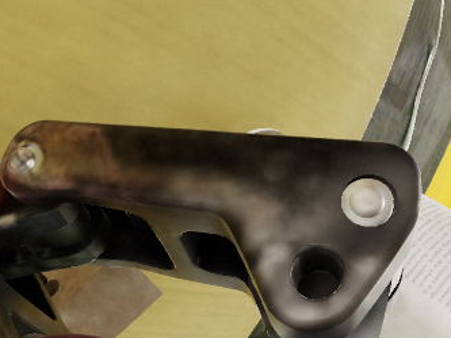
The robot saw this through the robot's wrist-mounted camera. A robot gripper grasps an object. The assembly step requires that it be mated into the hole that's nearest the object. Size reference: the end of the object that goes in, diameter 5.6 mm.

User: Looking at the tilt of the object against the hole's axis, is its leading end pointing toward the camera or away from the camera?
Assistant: away
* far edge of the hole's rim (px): [44, 284]
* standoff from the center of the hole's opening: 6.0 mm
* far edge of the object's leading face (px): [36, 278]
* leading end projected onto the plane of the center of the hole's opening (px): [51, 291]
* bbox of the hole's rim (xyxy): [40, 279, 59, 298]
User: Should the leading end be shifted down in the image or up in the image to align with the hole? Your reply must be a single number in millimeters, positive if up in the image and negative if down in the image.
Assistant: 0.4
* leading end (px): [41, 282]
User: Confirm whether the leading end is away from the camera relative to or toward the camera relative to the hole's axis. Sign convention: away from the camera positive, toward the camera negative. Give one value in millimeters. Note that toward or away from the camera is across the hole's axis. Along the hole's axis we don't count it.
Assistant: -1.8
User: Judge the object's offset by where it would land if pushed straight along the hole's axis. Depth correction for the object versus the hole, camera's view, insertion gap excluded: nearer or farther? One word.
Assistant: farther
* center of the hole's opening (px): [49, 289]
